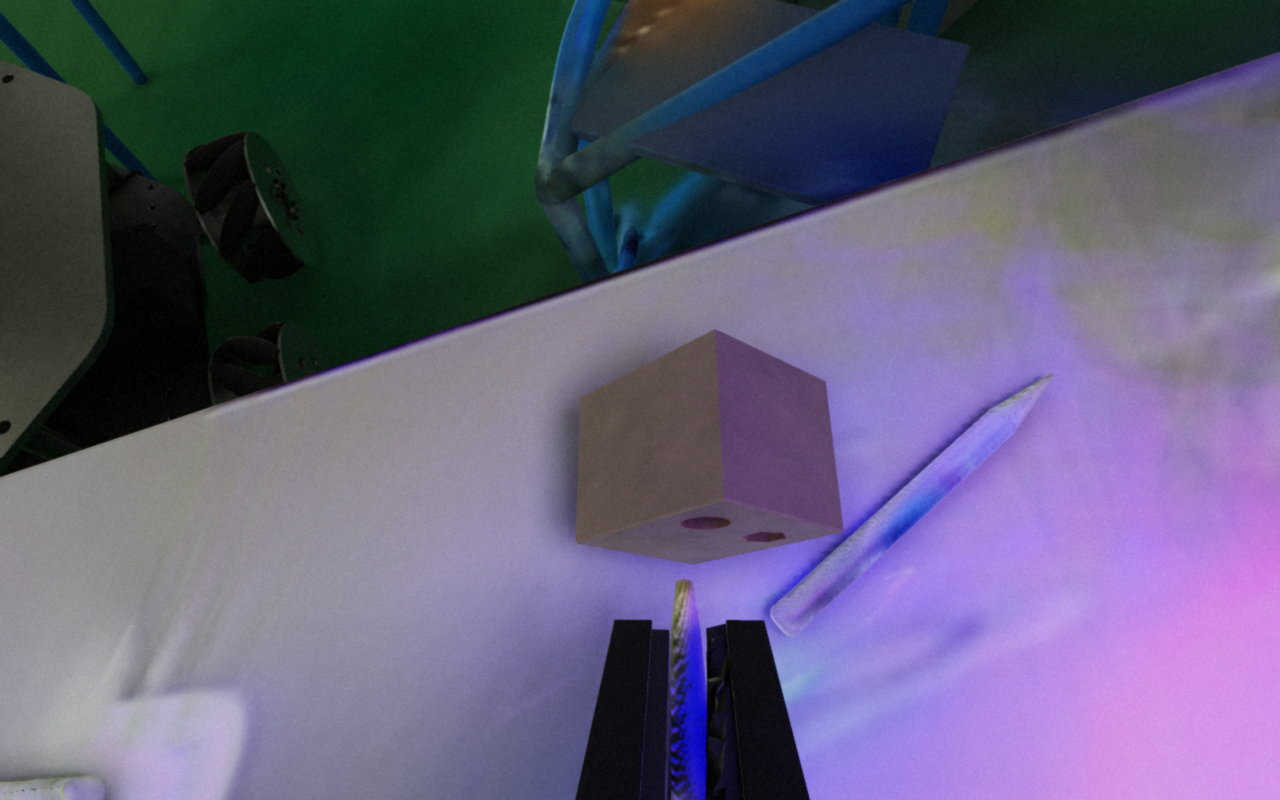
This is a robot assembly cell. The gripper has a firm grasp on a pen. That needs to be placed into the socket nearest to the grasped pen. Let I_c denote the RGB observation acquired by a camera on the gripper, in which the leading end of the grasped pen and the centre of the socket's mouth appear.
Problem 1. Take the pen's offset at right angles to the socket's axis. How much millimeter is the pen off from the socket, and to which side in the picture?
5 mm to the left

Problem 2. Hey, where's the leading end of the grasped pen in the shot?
[684, 578]

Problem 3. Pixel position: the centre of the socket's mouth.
[705, 523]

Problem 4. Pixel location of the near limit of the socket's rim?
[705, 516]

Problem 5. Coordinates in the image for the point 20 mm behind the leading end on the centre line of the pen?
[687, 691]

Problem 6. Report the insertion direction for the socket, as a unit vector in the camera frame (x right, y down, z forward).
[-0.01, -0.91, 0.41]

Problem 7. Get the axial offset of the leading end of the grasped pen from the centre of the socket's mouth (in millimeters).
11

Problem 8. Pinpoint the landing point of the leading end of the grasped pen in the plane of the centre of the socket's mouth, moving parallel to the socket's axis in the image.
[682, 521]

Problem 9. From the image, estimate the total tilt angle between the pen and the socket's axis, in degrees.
2
